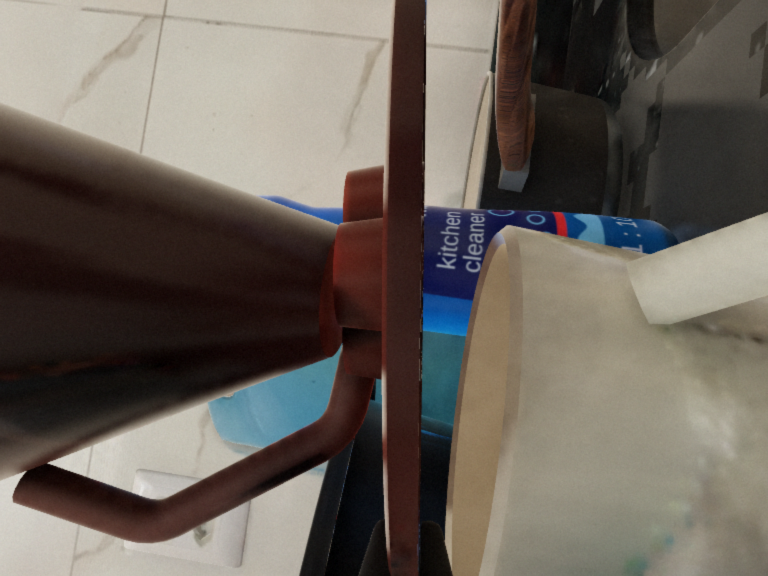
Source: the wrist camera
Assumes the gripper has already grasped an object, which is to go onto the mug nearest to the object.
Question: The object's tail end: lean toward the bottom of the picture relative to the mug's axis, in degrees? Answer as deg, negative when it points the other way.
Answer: 7
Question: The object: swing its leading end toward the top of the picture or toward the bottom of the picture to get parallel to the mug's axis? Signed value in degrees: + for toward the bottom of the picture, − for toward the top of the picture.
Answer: 7
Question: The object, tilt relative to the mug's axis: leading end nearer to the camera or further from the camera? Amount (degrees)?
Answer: 1 deg nearer
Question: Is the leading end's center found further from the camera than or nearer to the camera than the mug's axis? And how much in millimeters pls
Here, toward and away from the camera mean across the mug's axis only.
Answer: 5.1 mm further
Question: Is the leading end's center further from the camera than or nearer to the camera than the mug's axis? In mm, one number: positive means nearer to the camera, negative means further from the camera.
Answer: -5.1
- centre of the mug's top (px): (471, 418)
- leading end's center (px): (422, 272)
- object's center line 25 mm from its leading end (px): (318, 271)
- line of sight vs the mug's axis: 83 deg
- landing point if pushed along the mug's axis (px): (486, 281)
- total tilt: 7 deg
